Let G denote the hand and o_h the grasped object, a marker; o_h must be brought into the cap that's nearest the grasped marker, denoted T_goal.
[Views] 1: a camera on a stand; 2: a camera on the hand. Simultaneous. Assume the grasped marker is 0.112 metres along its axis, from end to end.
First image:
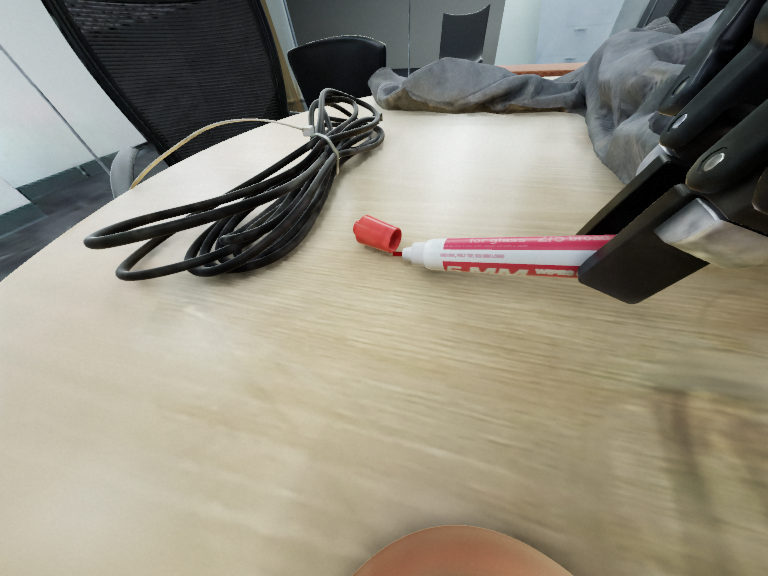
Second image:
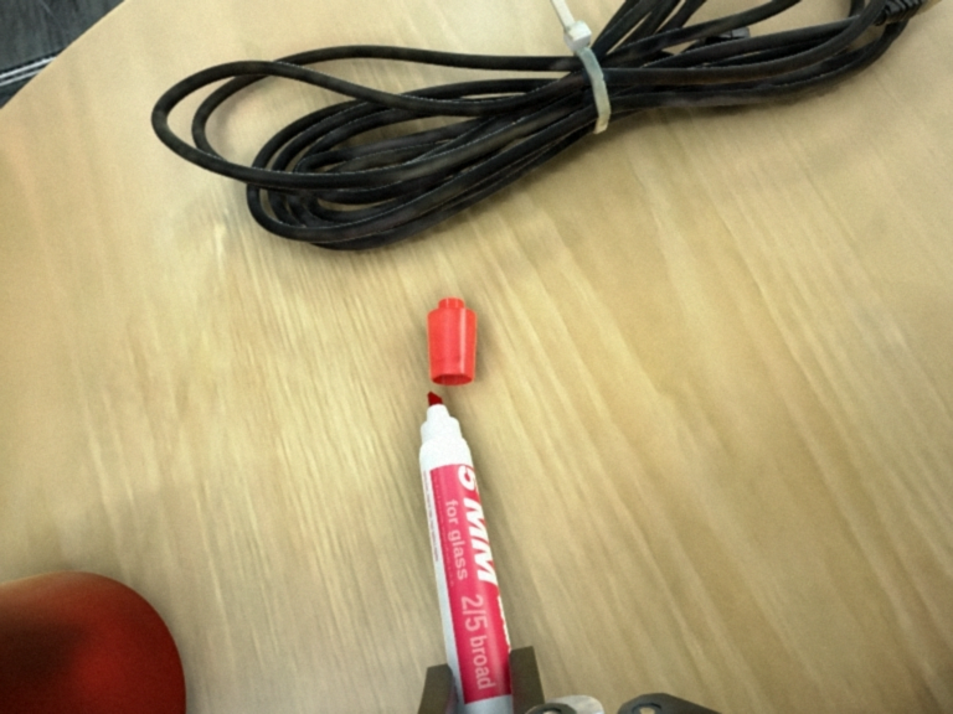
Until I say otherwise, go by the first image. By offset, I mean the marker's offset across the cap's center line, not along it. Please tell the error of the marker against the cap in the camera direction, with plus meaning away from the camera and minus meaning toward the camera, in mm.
-3.3 mm
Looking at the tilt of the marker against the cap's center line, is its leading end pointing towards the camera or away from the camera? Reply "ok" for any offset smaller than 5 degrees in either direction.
ok
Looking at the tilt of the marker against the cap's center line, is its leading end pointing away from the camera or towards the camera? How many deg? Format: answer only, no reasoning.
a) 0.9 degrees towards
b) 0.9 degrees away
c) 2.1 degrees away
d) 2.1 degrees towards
c
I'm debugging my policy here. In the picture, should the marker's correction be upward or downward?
Upward
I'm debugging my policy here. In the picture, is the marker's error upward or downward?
Downward
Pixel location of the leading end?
(393, 253)
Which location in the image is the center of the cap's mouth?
(395, 240)
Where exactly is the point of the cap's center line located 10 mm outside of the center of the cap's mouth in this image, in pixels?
(409, 246)
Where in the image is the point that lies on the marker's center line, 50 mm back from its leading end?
(486, 255)
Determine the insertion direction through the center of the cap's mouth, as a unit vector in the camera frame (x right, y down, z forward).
[-0.82, -0.39, 0.43]
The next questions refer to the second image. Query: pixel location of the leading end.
(431, 393)
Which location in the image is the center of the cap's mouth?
(452, 379)
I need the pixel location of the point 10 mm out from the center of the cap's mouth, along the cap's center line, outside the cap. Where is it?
(452, 408)
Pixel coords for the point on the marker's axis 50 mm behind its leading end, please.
(455, 534)
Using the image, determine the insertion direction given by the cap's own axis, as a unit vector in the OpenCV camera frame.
[-0.02, -0.95, 0.33]
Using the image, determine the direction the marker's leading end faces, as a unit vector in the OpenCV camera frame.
[-0.19, -0.81, 0.55]
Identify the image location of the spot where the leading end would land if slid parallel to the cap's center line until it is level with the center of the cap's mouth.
(431, 383)
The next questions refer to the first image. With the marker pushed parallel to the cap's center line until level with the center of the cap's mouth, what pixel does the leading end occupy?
(388, 251)
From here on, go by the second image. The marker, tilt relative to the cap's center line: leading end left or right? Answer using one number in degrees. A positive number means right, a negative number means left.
-8.8
